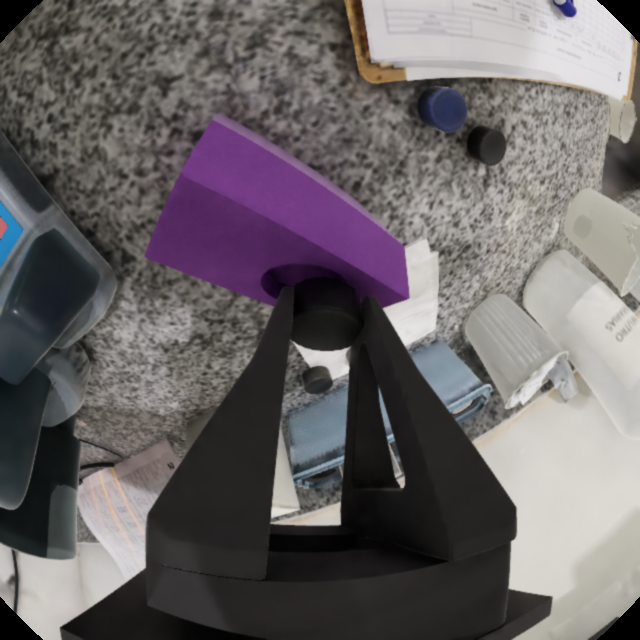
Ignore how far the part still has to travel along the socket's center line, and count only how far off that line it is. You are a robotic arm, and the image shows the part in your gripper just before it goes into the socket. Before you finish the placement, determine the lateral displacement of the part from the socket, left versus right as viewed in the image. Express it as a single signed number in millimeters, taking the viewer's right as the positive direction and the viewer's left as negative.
+6.8 mm
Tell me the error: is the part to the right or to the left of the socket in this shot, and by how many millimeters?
To the right, 6.8 millimeters
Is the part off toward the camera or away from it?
away
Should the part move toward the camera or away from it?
toward
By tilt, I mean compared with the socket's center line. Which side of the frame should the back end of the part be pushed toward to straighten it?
Left
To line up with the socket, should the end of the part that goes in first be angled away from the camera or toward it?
toward
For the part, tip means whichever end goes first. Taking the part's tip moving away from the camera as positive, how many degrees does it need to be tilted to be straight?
-13°
